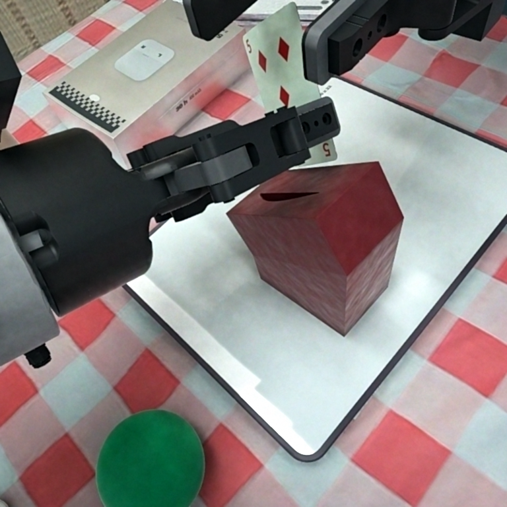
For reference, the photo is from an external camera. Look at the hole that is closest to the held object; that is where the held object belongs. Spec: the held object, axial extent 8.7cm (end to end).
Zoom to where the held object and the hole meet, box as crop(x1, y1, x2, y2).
crop(130, 0, 400, 270)
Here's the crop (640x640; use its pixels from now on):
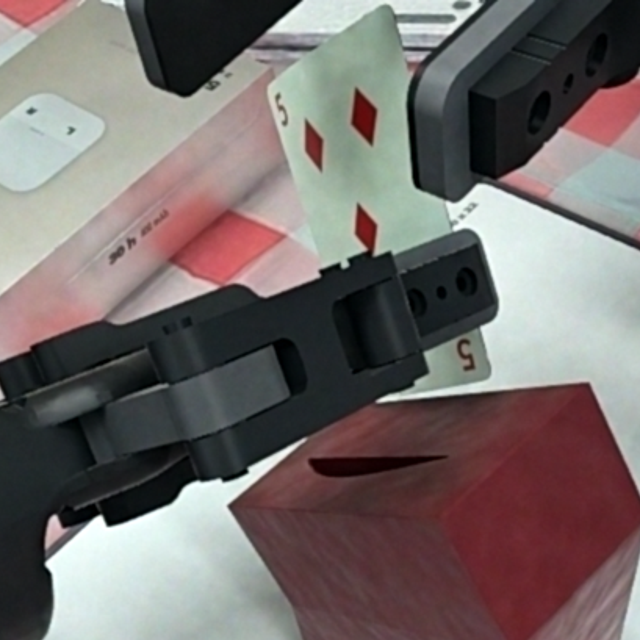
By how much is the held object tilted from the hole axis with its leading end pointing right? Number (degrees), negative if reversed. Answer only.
-11.8
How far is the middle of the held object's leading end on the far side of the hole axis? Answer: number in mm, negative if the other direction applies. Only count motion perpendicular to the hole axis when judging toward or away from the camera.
18
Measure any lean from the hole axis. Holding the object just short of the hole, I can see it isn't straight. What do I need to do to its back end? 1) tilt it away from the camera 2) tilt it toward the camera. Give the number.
2
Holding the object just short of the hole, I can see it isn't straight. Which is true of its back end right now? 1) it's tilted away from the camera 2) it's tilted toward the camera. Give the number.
1
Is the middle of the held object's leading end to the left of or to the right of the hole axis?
right
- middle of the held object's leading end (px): (418, 392)
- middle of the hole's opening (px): (360, 467)
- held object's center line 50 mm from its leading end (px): (362, 201)
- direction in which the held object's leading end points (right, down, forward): [0.32, 0.91, 0.27]
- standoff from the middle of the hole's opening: 4 mm
